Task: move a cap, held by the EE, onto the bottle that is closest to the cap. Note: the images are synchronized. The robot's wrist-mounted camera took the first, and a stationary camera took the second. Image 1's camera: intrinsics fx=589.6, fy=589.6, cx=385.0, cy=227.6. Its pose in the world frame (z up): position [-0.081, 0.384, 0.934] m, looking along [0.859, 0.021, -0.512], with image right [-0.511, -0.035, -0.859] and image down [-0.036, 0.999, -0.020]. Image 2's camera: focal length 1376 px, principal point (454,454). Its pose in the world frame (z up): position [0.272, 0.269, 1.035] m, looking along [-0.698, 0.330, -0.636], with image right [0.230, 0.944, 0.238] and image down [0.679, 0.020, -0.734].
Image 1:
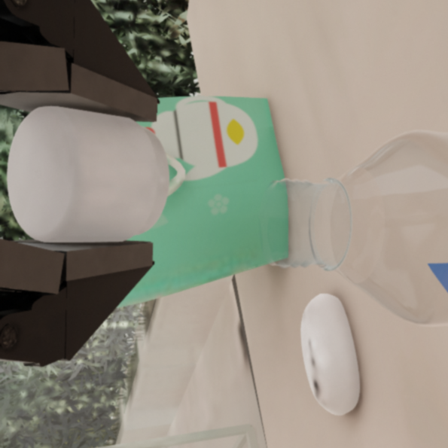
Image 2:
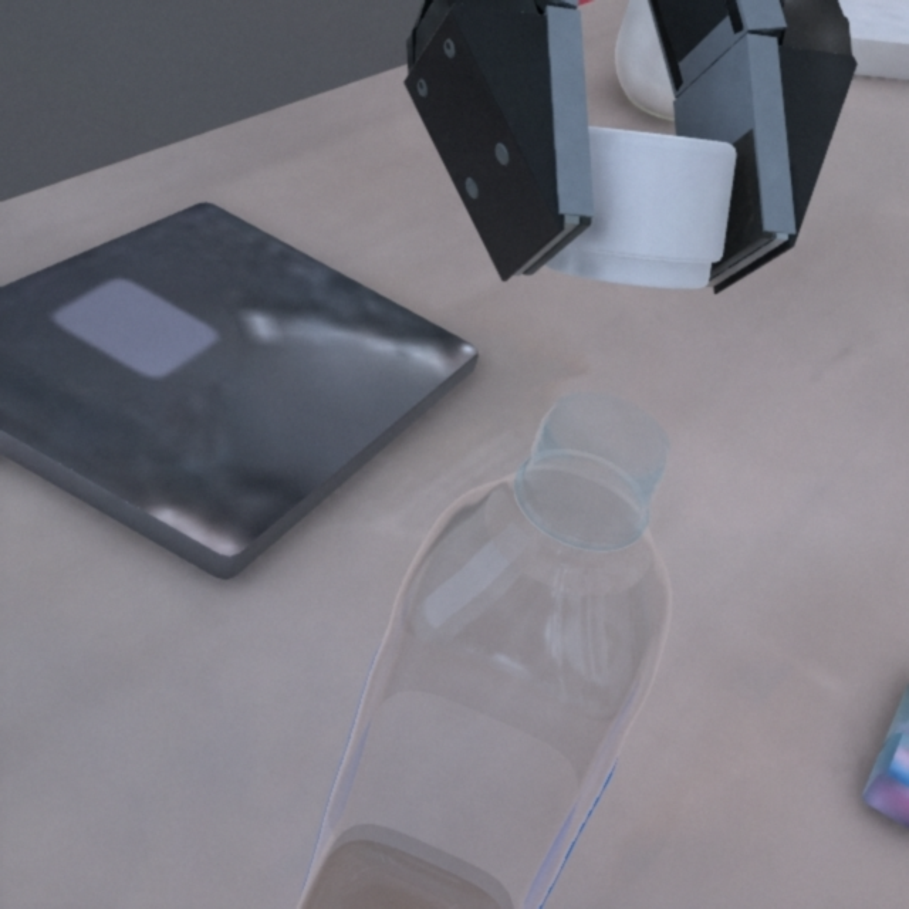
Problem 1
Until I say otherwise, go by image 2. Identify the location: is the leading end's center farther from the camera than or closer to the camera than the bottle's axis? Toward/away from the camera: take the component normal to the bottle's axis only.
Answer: closer

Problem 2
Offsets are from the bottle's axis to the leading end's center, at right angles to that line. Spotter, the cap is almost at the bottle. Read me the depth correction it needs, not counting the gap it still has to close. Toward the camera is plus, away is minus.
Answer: -6.3 mm

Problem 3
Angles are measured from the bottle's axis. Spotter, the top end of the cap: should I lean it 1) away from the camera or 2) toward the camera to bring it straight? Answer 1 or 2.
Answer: 2

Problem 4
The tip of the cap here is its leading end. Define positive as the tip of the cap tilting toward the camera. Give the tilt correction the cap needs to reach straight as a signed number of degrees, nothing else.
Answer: -23

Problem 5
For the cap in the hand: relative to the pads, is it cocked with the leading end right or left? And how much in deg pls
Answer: 0°

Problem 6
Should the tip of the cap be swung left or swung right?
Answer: It should be swung left.

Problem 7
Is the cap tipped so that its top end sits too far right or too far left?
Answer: left

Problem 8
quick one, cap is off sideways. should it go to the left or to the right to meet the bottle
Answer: to the right

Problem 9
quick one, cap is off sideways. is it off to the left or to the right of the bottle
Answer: to the left

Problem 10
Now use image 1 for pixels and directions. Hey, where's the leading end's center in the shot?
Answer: (134,180)

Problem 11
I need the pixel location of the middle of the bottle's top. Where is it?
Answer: (279,223)

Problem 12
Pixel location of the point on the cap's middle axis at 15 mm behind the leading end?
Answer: (79,176)

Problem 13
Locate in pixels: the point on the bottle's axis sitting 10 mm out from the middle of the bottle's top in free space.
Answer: (247,222)

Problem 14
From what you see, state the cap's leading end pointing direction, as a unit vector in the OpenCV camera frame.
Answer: [0.54, 0.00, 0.84]

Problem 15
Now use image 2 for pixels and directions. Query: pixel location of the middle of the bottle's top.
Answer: (606,440)

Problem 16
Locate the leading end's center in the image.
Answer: (625,274)

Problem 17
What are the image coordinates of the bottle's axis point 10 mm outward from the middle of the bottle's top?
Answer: (622,402)

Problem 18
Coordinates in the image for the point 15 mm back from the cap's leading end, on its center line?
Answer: (637,189)

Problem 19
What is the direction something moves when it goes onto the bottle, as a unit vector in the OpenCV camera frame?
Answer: [-0.24, 0.73, 0.64]

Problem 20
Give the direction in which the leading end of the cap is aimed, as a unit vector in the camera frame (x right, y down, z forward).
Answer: [-0.11, 0.96, 0.25]

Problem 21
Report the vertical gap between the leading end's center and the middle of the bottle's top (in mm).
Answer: 40.3

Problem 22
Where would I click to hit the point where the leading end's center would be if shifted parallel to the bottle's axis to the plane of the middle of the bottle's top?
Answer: (560,443)

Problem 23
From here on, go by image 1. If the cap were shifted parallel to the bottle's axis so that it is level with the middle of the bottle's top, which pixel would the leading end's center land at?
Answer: (279,188)

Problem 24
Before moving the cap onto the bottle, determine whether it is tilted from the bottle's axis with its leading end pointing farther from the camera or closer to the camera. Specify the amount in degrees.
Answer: 27° farther
